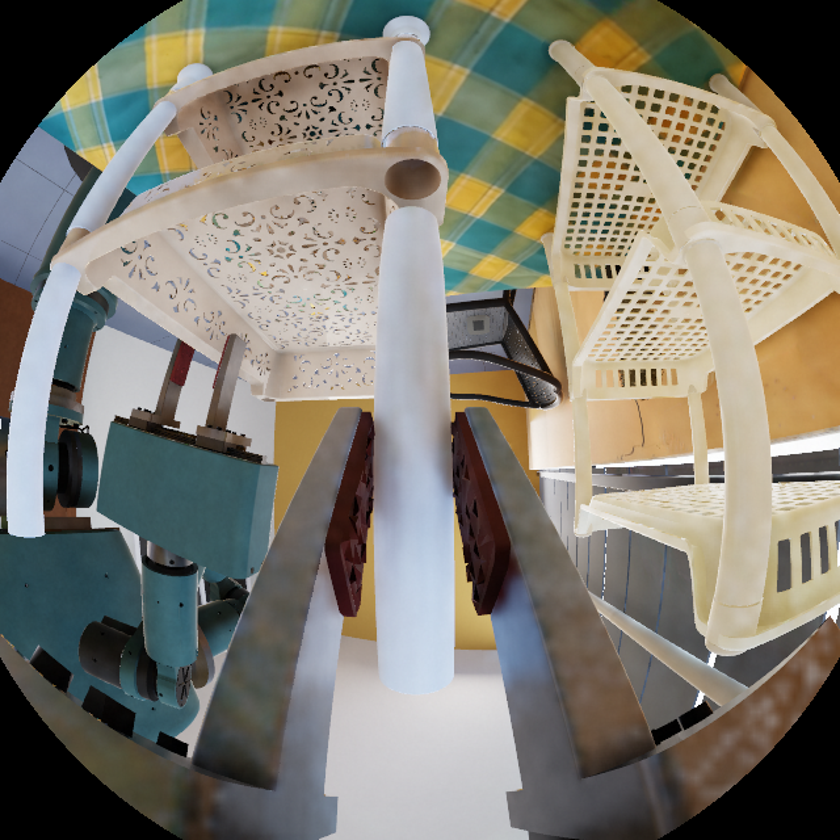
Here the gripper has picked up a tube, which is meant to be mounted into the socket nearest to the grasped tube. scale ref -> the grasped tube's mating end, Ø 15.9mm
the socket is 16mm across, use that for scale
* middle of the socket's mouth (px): (412, 180)
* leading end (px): (411, 223)
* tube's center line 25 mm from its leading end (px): (411, 292)
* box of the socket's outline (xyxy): [383, 159, 440, 199]
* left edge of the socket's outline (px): (383, 181)
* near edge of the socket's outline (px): (412, 158)
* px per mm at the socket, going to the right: 3.5
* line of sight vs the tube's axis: 45.9°
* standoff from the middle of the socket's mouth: 10.2 mm
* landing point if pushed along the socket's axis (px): (411, 201)

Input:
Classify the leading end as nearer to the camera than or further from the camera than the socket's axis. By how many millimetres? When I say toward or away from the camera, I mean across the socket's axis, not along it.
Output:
8.8 mm further

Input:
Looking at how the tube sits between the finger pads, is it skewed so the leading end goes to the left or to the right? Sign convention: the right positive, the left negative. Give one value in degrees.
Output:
-0.4

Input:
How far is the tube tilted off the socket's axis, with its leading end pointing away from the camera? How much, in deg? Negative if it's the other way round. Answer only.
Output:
+0.6

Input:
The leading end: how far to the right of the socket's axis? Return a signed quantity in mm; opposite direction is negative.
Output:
-0.5

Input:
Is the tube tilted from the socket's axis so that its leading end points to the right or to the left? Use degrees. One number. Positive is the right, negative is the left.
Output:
+0.4
